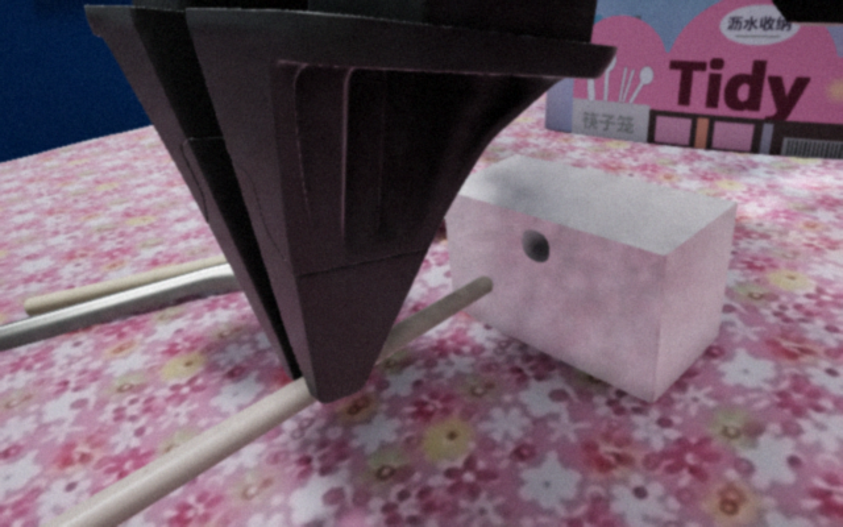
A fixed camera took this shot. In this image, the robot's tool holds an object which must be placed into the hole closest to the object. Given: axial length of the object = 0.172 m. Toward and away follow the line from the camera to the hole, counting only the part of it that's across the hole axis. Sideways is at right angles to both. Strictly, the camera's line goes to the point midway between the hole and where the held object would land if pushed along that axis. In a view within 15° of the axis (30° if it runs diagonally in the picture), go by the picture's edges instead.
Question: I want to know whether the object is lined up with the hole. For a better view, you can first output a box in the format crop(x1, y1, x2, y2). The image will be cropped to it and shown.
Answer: crop(350, 170, 570, 390)
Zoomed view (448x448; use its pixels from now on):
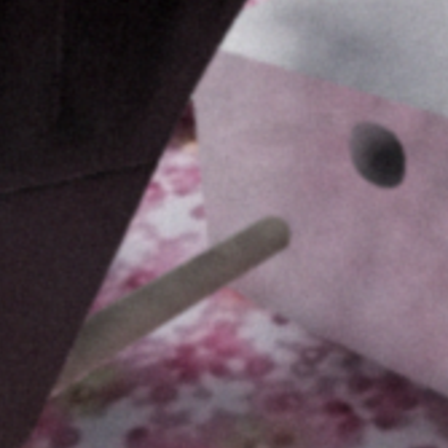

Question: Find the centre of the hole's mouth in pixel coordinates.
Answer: (376, 155)

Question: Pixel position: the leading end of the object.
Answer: (279, 229)

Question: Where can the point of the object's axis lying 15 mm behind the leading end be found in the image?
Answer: (191, 282)

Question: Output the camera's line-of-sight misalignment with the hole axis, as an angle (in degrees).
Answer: 47

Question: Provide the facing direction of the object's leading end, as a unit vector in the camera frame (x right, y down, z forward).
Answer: [0.74, -0.39, 0.55]

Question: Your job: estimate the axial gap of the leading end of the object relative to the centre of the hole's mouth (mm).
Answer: 19.0

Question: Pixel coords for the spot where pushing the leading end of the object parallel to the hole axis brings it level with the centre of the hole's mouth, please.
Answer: (378, 170)

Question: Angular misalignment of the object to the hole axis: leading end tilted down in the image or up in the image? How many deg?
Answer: 0°

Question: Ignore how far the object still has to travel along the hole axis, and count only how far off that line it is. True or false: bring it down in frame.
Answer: False

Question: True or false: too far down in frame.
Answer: True
